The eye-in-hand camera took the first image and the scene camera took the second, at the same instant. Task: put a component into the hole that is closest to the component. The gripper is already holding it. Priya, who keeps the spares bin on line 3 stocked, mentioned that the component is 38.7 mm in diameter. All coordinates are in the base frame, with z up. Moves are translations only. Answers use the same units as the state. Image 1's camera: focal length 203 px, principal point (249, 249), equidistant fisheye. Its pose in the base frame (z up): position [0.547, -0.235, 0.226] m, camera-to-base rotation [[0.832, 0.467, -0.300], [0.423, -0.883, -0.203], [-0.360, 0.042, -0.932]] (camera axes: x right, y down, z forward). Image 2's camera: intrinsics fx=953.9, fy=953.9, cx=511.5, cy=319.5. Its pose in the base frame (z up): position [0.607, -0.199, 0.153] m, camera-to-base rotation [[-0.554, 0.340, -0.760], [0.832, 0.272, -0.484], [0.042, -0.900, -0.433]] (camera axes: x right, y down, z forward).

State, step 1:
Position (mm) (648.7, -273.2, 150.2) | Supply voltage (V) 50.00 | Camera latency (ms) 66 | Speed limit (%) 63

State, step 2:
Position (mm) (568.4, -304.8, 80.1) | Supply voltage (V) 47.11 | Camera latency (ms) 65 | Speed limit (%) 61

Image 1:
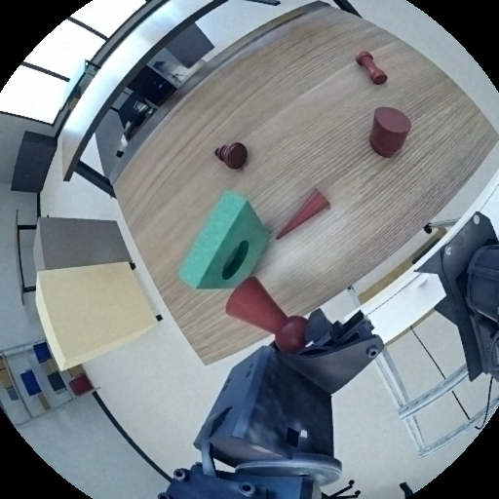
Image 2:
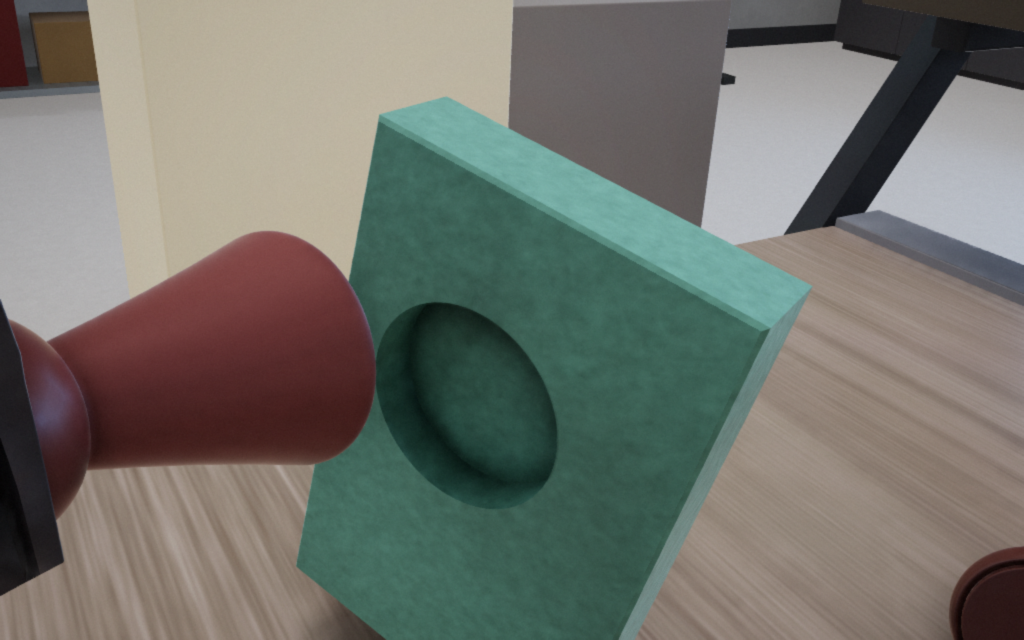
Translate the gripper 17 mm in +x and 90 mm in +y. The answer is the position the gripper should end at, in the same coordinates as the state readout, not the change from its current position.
(585.4, -214.8, 80.1)
